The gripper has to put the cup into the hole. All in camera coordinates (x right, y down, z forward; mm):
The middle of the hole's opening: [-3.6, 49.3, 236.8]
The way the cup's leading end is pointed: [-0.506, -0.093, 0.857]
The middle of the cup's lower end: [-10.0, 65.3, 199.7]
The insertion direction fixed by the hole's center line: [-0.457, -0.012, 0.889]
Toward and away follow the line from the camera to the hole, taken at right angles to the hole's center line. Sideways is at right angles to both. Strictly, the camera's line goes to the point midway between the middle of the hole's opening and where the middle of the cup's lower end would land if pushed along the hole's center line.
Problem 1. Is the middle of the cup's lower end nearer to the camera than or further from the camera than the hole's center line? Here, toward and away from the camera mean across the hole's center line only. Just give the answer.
nearer

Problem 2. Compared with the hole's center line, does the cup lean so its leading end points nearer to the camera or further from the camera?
nearer

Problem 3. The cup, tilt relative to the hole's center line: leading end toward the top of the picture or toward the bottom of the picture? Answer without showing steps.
up

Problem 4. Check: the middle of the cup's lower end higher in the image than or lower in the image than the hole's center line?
lower
